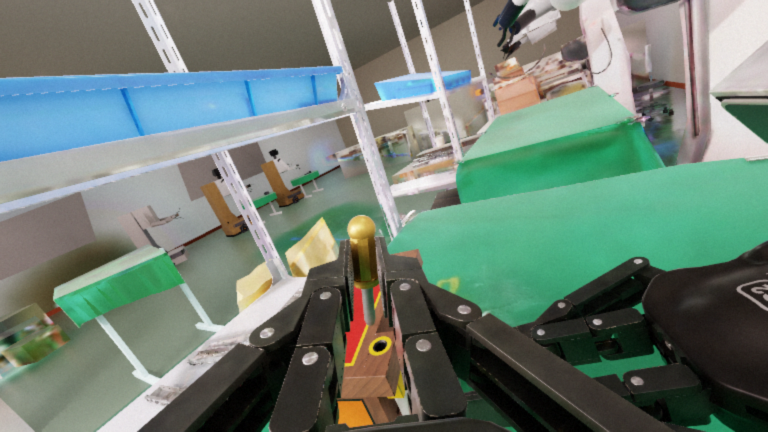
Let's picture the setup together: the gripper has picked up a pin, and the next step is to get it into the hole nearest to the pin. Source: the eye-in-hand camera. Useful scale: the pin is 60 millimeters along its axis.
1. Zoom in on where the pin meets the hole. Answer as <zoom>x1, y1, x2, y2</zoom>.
<zoom>310, 260, 430, 380</zoom>
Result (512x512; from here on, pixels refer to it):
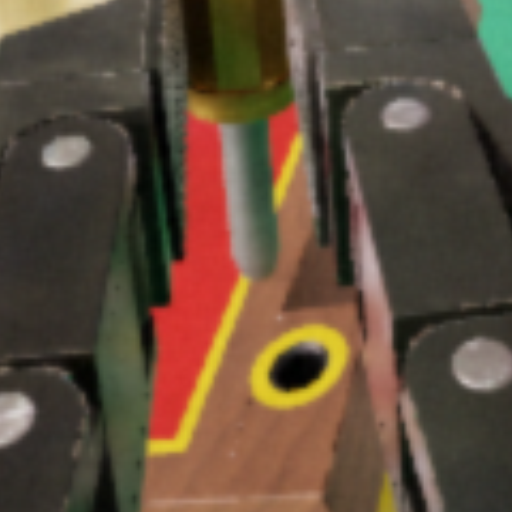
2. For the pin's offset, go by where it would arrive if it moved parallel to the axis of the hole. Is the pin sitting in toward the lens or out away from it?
out
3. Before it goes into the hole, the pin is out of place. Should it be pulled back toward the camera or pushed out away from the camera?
Pulled back
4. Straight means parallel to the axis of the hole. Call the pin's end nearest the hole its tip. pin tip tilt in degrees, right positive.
-16
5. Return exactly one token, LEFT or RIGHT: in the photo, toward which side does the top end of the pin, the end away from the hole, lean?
RIGHT
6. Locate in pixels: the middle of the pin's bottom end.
(258, 272)
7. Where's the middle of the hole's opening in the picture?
(298, 365)
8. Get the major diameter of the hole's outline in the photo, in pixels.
59 px
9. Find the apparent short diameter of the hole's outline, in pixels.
39 px
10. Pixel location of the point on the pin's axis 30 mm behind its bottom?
(237, 52)
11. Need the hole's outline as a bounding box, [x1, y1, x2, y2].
[272, 343, 326, 388]
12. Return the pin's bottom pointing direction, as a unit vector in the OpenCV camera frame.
[0.07, 0.97, 0.23]
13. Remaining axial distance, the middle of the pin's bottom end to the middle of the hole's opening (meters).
0.0125 m
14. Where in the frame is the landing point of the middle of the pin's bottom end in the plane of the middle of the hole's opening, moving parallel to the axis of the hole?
(292, 348)
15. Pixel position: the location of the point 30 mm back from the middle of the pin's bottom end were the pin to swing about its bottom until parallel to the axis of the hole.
(169, 74)
